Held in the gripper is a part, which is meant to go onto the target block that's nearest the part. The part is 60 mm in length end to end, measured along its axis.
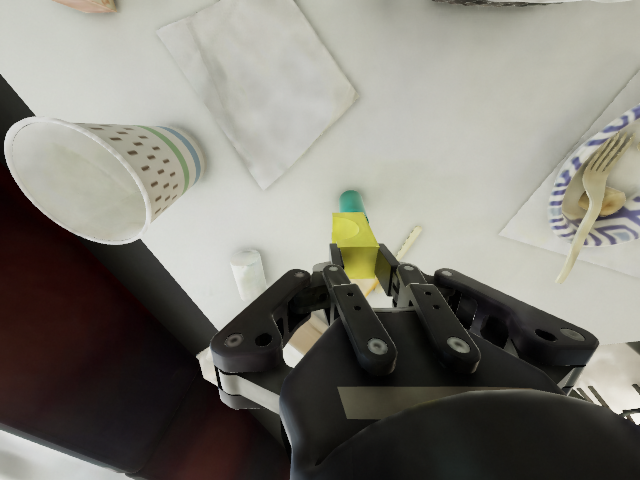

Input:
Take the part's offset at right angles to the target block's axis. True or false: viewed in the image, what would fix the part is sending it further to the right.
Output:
True
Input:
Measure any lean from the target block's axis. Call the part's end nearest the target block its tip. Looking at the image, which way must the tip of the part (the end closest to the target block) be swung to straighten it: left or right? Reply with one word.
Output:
right
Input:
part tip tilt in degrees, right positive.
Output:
-4
